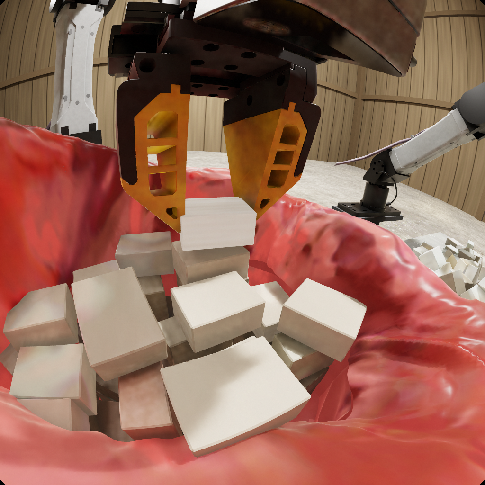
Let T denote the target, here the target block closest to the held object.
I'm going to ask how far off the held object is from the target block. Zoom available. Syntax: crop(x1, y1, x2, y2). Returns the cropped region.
crop(140, 150, 300, 310)
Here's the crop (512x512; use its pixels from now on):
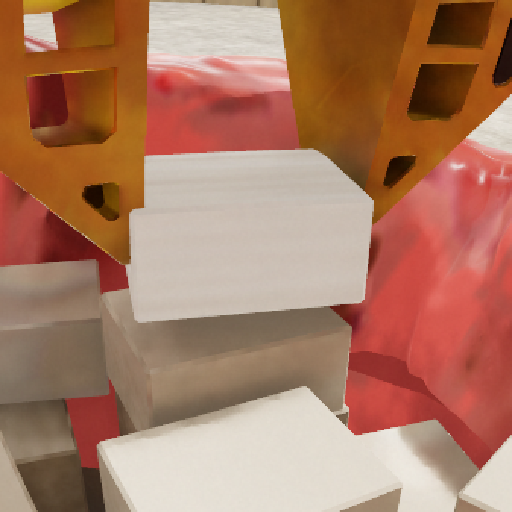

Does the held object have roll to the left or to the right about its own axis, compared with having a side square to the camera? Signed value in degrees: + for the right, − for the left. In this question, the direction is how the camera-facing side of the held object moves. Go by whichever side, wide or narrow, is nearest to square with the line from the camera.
12
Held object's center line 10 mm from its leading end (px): (236, 219)
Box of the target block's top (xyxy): [98, 259, 356, 373]
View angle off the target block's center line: 61 degrees
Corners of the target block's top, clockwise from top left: (98, 291), (280, 259), (356, 326), (146, 373)
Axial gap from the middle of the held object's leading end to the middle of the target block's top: 0.59 cm
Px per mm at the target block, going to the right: 5.9

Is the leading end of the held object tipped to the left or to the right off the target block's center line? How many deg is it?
0 degrees

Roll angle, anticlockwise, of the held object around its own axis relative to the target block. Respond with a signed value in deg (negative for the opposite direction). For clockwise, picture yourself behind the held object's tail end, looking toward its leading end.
-12
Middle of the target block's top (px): (222, 308)
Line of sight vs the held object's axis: 64 degrees
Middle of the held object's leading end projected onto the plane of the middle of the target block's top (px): (235, 307)

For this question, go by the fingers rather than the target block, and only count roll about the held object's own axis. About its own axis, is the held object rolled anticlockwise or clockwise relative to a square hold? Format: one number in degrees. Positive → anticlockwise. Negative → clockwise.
-12
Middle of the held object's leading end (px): (235, 276)
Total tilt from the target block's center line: 1 degree
